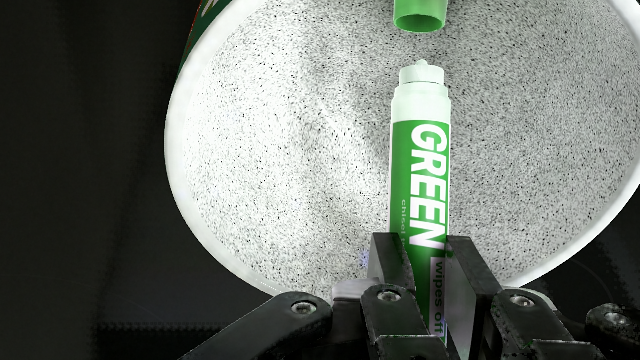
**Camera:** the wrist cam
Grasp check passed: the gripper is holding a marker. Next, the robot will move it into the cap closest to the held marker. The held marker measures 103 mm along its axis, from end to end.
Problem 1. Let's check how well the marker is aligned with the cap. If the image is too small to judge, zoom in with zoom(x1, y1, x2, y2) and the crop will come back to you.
zoom(300, 0, 560, 260)
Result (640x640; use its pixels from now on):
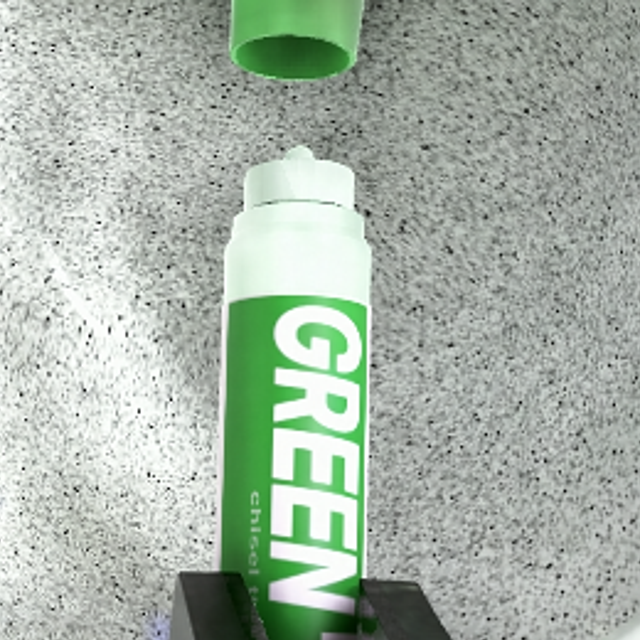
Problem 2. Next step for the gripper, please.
Swing the marker's tail end 4° left, pivoting on its leading end. Shift the marker 1.9 mm left. Then guide it straight in.
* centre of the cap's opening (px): [292, 58]
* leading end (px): [299, 146]
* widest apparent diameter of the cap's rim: 115 px
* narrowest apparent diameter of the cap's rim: 43 px
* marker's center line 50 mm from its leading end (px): [289, 546]
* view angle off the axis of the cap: 68°
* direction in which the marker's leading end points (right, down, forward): [0.05, -0.99, 0.12]
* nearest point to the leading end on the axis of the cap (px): [284, 146]
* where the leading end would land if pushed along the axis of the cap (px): [307, 58]
